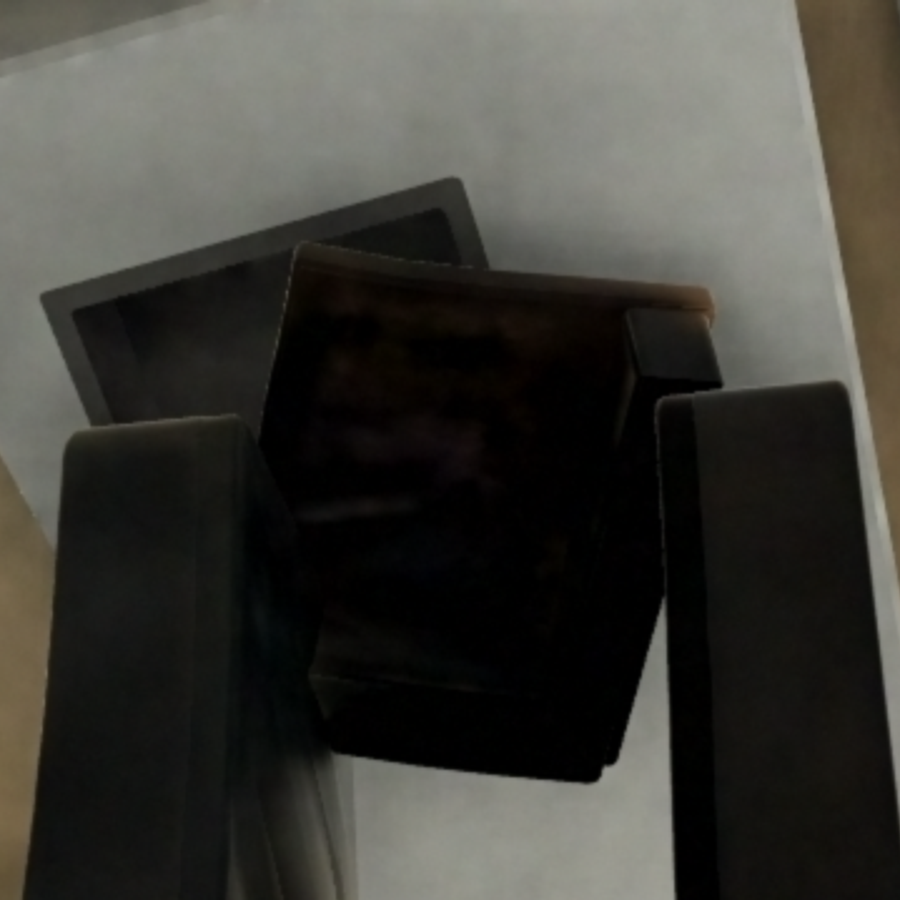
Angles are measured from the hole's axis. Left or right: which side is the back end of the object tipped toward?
Left

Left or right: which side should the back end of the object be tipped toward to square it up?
Right

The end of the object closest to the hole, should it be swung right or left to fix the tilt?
It should be swung left.

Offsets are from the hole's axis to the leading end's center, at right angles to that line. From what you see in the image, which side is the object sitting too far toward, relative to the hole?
The right

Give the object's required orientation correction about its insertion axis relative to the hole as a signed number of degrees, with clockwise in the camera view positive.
-24°

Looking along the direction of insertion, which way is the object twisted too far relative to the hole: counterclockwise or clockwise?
clockwise

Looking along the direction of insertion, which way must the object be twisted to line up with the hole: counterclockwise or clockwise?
counterclockwise

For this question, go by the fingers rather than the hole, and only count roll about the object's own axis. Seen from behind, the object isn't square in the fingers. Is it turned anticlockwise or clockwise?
clockwise

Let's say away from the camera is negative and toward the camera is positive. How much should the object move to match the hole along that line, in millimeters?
-6 mm

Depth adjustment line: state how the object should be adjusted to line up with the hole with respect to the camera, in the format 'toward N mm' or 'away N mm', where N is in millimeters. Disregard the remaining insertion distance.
away 6 mm

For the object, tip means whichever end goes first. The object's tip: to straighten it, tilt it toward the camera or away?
Toward, by 6°.

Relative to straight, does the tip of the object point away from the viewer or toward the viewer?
away

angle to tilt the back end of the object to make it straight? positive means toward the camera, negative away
-6°
